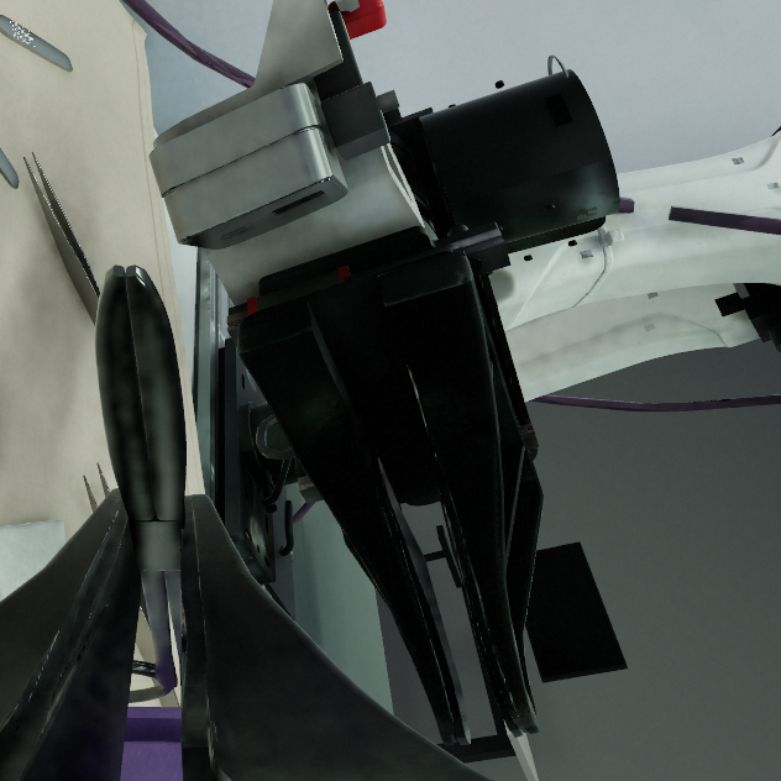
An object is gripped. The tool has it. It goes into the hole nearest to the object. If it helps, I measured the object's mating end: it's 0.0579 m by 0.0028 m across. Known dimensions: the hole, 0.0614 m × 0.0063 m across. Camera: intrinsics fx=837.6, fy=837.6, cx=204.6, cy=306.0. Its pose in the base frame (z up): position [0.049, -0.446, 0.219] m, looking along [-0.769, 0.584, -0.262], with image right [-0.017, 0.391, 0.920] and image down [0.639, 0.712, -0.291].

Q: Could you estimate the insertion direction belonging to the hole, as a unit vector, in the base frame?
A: [0.00, 0.92, -0.39]
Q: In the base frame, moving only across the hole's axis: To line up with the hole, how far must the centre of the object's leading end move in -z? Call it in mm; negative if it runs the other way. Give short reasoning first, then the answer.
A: Move right ≈ -0.1 mm, along [-0.09, 0.39, 0.92]
Move away from the camera ≈ 4.7 mm, along [-1.00, -0.03, -0.08]
z: -0.1 × 0.92 + 4.7 × -0.08 = -0.5 mm
So: 0.5
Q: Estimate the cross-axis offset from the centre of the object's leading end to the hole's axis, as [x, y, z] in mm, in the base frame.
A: [-4.7, -0.2, -0.5]
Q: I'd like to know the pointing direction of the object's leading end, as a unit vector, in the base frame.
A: [-0.20, 0.90, -0.38]
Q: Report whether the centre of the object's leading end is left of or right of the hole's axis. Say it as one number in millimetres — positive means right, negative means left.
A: 0.1
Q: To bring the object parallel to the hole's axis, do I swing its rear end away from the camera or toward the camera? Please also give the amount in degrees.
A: 12 degrees away
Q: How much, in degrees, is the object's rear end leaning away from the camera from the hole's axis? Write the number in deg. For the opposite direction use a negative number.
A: -12
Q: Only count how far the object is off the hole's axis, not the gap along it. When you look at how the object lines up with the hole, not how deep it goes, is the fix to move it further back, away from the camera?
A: Yes
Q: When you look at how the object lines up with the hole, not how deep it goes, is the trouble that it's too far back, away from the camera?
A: No
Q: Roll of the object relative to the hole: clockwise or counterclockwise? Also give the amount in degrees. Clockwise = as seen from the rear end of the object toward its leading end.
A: 1 degree counterclockwise
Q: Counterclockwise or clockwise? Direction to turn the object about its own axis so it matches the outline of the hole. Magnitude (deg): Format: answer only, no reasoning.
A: 1 degree clockwise
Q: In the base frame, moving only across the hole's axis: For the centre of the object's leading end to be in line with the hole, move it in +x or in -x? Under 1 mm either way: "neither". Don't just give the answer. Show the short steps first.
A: Move right ≈ -0.1 mm, along [-0.09, 0.39, 0.92]
Move away from the camera ≈ 4.7 mm, along [-1.00, -0.03, -0.08]
x: -0.1 × -0.09 + 4.7 × -1.0 = -4.7 mm
So: -x
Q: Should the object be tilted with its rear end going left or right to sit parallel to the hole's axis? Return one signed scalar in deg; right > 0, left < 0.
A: 1
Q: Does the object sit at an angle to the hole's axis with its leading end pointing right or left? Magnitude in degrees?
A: 1 degree right
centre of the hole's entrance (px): [181, 730]
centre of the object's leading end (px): [180, 698]
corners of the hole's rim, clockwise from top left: [71, 716], [293, 720], [295, 744], [68, 740]
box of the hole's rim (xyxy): [68, 716, 295, 744]
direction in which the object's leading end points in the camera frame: [0.01, 0.62, 0.78]
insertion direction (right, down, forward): [0.00, 0.77, 0.64]
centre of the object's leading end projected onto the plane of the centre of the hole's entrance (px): [183, 748]
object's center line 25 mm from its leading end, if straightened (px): [178, 647]
